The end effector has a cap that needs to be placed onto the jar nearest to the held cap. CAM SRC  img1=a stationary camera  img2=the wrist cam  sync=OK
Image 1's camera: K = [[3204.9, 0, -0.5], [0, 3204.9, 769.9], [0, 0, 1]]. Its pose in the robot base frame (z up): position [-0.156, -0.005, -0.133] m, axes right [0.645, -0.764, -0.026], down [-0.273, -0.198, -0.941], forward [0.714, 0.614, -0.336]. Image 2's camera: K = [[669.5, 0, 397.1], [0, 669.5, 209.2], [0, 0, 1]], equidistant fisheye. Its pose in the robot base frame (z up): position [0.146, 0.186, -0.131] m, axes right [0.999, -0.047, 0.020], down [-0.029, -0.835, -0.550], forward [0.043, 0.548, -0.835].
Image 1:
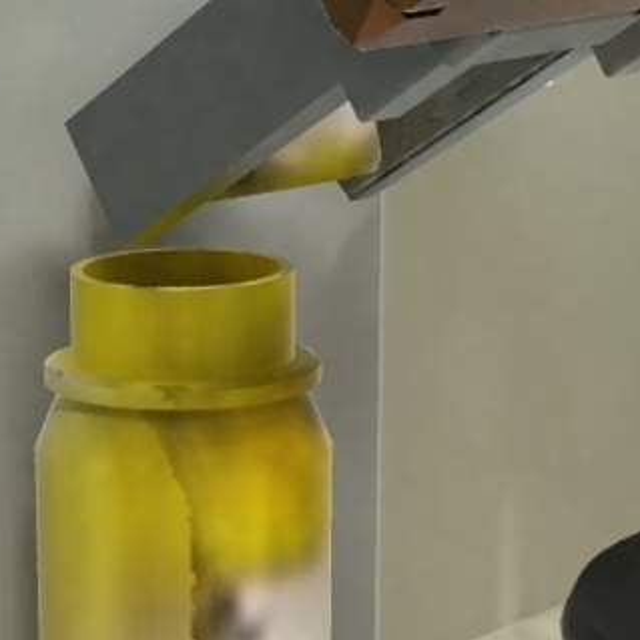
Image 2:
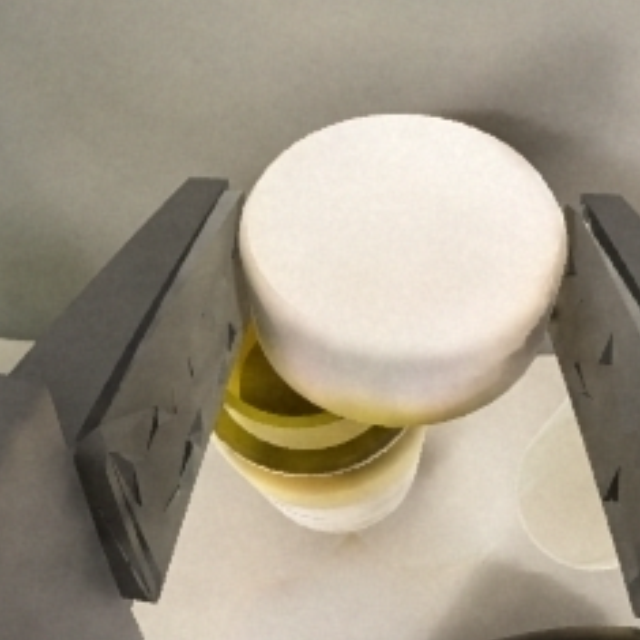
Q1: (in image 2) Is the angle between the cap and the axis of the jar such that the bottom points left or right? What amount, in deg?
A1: left, 2°
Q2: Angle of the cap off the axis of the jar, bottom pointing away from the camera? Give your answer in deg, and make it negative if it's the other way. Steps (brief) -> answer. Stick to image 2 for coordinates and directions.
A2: If it were straight, the cap would be seen about 26° from end-on
It's seen about 37° from end-on
Its top leans 37 - 26 = 11° away from the camera, so its bottom points towards the camera
Answer: -11
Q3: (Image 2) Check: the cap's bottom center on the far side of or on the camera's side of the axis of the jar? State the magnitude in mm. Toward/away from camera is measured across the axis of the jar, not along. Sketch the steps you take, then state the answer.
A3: Image 2: bottom at [400, 301], jar at [298, 322]
Image 1: bottom at [249, 191], jar at [181, 268]
Let g be the gap along the axis, d the offset away from image 2's camera, and s the offset to the right in image 2
s ≈ 11.7 mm
In image 2 it looks -0.7 mm out along the axis: 0.42 g + 0.89 d - 0.16 s = -0.7
In image 1 it looks 8.8 mm out along the axis: 0.98 g + 0.1 d + 0.16 s = 8.8
Solving: g = 7.3 mm, d = -2.1 mm
Answer: camera's side, 2.1 mm
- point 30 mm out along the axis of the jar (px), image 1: [180, 2]
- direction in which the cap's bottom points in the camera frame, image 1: [0.16, 0.97, 0.20]
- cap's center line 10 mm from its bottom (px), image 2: [403, 238]
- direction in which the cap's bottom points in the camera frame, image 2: [-0.03, 0.70, 0.71]
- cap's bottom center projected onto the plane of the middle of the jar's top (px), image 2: [398, 327]
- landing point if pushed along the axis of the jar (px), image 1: [249, 252]
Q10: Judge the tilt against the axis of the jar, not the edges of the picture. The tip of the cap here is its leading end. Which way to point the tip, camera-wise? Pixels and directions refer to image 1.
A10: Away from the camera.
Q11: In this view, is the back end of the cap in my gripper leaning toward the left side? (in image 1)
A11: Yes
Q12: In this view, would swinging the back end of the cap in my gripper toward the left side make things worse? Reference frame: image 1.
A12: Yes
